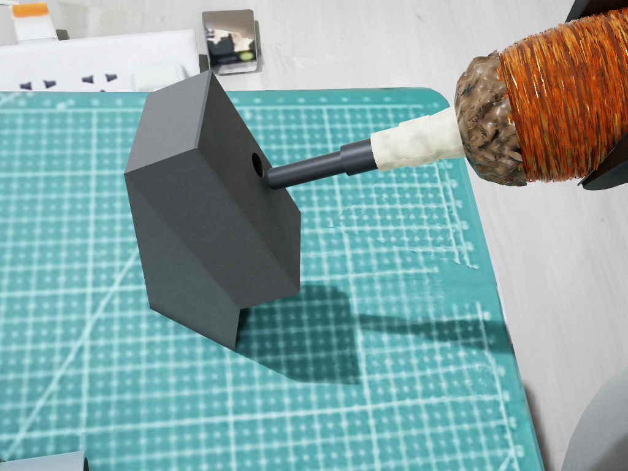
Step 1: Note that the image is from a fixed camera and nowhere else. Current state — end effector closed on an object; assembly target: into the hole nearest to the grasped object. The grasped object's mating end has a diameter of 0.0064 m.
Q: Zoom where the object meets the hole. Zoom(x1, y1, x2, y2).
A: zoom(210, 80, 360, 230)
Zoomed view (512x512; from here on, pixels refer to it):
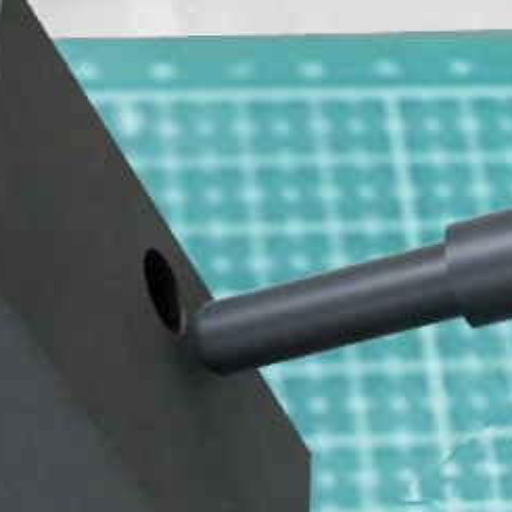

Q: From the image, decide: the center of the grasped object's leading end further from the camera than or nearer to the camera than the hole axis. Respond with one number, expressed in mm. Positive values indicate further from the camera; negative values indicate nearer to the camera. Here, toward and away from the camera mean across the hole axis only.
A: +0.5

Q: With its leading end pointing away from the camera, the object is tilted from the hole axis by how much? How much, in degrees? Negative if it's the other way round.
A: +1.4

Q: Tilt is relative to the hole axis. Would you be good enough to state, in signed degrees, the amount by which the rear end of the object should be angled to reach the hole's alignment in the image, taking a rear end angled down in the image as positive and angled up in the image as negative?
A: -3.6°

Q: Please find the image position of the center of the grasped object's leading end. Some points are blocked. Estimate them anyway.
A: (204, 342)

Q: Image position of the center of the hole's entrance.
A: (164, 291)

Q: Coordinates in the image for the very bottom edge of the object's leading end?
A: (215, 379)

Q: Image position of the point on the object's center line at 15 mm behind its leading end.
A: (370, 299)

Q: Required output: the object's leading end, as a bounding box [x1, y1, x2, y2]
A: [188, 305, 220, 379]

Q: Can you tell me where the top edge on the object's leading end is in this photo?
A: (194, 305)

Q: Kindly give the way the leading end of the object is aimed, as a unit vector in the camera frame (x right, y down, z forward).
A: [-0.93, 0.21, 0.30]

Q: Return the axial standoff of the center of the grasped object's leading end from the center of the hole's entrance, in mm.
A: 1.7

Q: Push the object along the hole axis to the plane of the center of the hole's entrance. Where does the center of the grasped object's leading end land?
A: (186, 348)

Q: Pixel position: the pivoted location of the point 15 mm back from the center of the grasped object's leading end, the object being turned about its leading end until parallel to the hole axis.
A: (368, 288)
